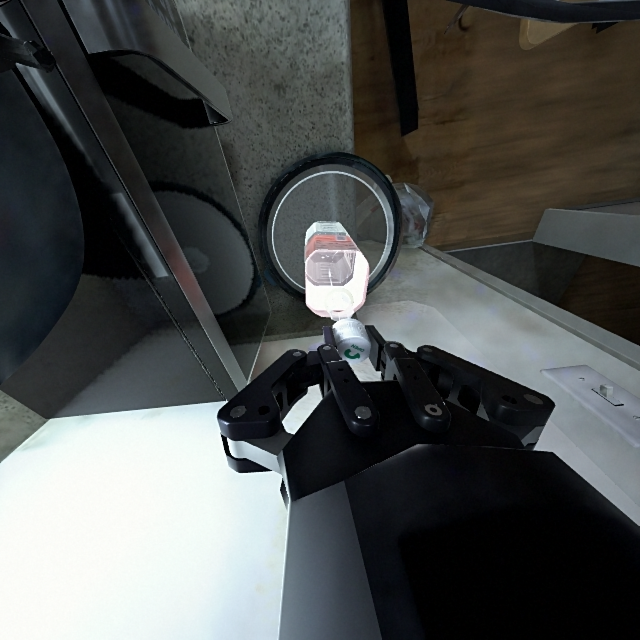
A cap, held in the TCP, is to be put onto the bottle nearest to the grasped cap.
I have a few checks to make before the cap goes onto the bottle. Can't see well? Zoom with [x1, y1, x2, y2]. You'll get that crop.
[290, 280, 390, 380]
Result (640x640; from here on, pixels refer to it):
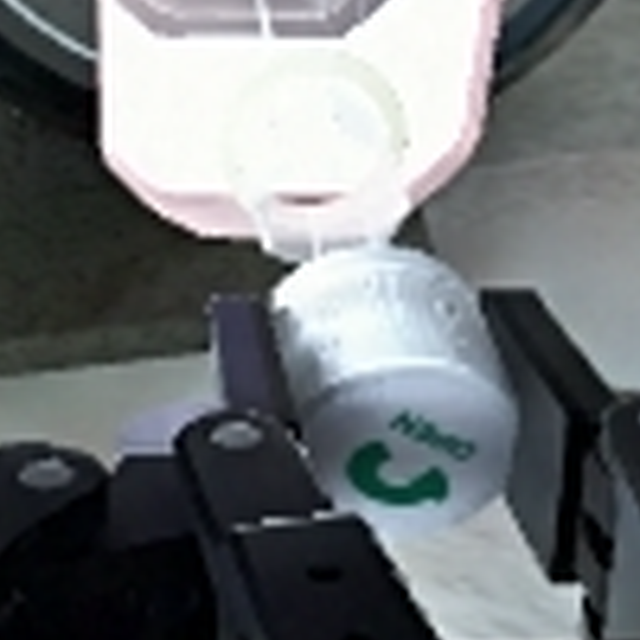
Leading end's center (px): (363, 340)
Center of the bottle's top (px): (329, 206)
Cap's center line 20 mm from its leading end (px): (389, 441)
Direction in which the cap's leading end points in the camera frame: [-0.05, -0.56, 0.83]
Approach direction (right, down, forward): [-0.03, -0.55, 0.83]
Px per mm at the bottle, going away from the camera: 5.5
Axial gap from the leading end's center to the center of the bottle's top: 31.8 mm
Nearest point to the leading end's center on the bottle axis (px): (357, 329)
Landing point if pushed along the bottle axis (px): (335, 216)
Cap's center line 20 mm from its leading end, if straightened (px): (386, 440)

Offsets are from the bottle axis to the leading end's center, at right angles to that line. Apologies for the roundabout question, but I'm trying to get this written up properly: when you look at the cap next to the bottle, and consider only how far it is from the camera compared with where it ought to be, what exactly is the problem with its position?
It's too far from the camera
